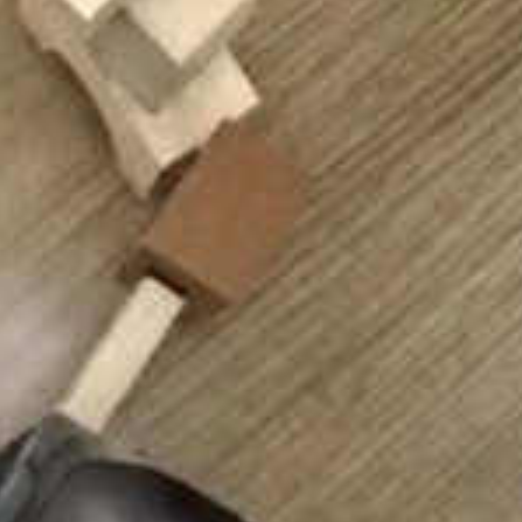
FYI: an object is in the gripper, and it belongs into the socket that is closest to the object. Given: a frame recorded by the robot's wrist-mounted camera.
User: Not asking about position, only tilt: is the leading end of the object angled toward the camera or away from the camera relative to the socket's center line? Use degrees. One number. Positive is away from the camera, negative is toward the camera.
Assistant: 2
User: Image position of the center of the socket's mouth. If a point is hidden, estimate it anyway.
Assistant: (165,282)
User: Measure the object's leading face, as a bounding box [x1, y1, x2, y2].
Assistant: [138, 276, 185, 305]
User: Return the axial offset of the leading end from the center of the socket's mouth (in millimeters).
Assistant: 3.1 mm
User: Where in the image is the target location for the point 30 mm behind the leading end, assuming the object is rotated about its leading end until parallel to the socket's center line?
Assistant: (92,397)
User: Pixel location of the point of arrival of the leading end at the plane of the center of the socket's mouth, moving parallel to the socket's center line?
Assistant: (168,280)
